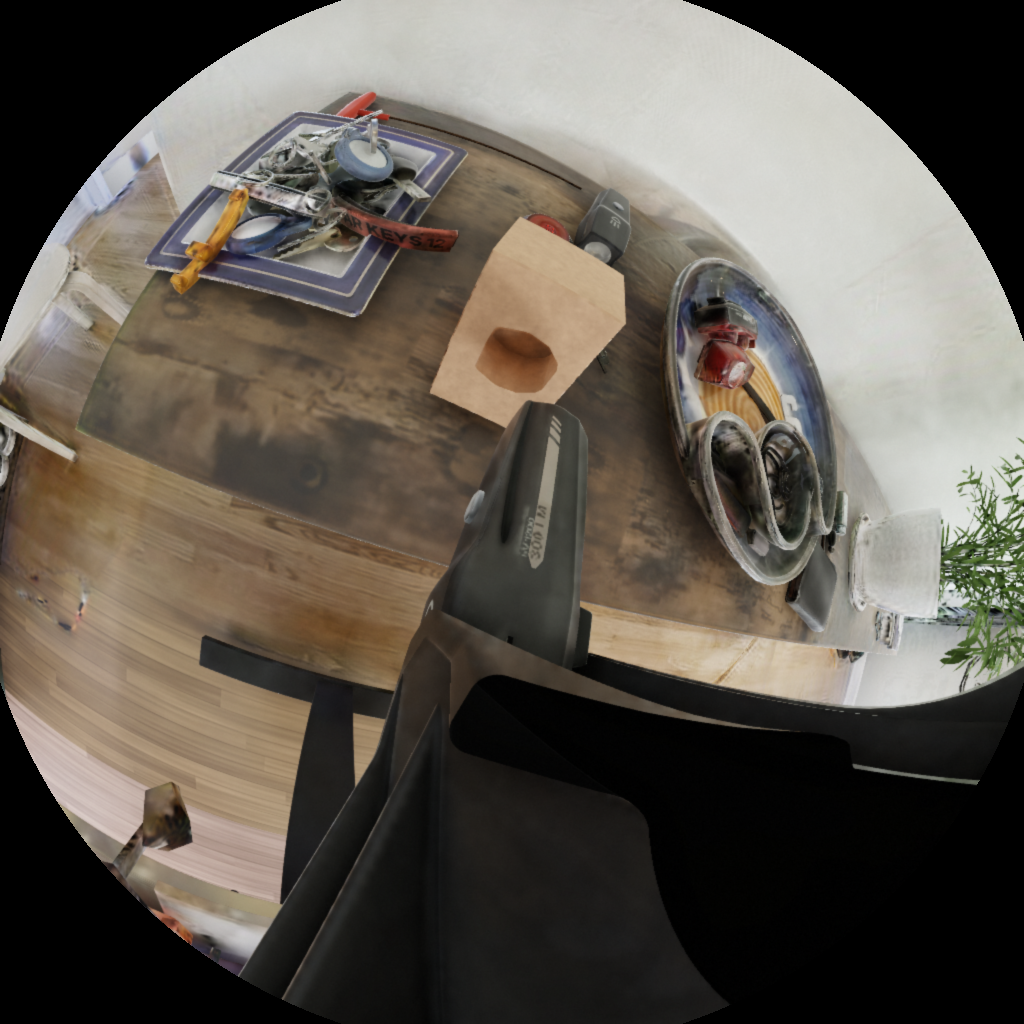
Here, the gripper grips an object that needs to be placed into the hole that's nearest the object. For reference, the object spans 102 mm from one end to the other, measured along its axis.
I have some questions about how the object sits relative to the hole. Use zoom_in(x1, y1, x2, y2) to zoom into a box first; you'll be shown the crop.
zoom_in(300, 230, 730, 660)
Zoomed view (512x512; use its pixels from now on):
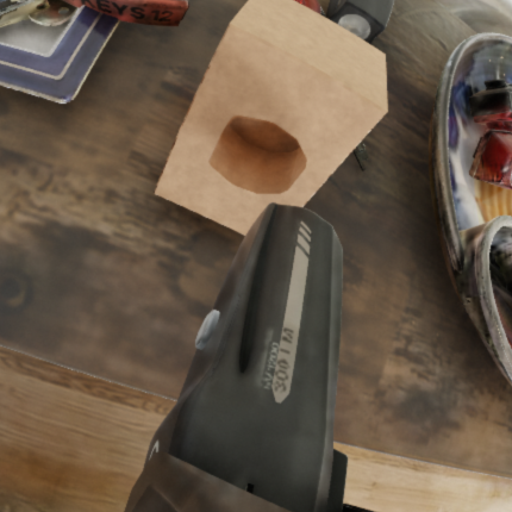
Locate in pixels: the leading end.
(289, 239)
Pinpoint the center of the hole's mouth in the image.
(255, 157)
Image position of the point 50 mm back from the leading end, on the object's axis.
(257, 393)
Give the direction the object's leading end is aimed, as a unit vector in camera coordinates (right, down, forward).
[0.19, -0.80, 0.57]
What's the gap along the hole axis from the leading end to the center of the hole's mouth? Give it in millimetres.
30 mm
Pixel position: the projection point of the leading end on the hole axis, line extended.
(233, 220)
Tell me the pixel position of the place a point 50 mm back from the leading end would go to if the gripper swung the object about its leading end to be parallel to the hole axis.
(252, 402)
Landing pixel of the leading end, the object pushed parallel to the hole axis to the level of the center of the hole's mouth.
(304, 175)
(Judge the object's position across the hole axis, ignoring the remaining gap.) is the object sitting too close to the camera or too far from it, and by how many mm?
too far from the camera, 2 mm
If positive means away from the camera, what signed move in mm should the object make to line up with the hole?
-2 mm
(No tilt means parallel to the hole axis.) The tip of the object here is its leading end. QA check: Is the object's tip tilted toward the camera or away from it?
The tip is tilted 6.4° away from the camera.
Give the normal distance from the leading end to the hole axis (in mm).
17 mm
